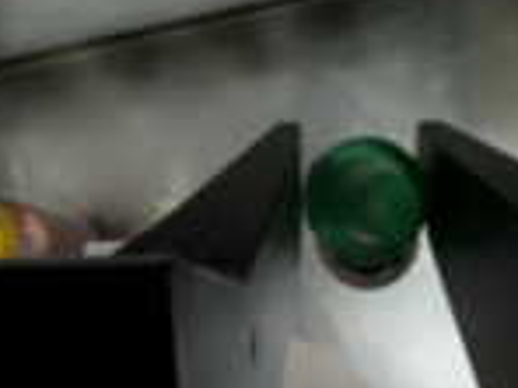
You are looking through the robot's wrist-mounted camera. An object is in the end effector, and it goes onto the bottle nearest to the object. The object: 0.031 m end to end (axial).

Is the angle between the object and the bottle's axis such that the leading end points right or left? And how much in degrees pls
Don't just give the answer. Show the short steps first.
Leading end at (357, 195)
30 mm back along its center line: (377, 202)
If it were straight, that would be at (347, 175)
The difference has a component of 28.9 px right
At about 7.55 px/mm, that's 28.9 / 7.55 = 3.8 mm
Its tail end leans asin(3.8 / 30) = 7° that way, so its leading end points left
Answer: 7° left
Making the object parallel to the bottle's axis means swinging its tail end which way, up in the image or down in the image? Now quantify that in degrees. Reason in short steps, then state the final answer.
Leading end at (357, 195)
30 mm back along its center line: (377, 202)
If it were straight, that would be at (347, 175)
The difference has a component of 27.6 px down in the image
At about 7.72 px/mm, that's 27.6 / 7.72 = 3.6 mm
Its tail end leans asin(3.6 / 30) = 7° that way, so its leading end points up in the image
Answer: 7° up
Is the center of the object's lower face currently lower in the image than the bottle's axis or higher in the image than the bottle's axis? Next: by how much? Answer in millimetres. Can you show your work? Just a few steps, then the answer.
Leading end at (357, 195), bottle at (366, 230)
Gap along the axis ≈ 5.9 mm
Pushed straight on, it lands at (359, 197)
Its miss has a component of 32.7 px up in the image
Scale that way ≈ 5.55 px/mm
Offset = 32.7 / 5.55 = 5.9 mm
Answer: 5.9 mm higher
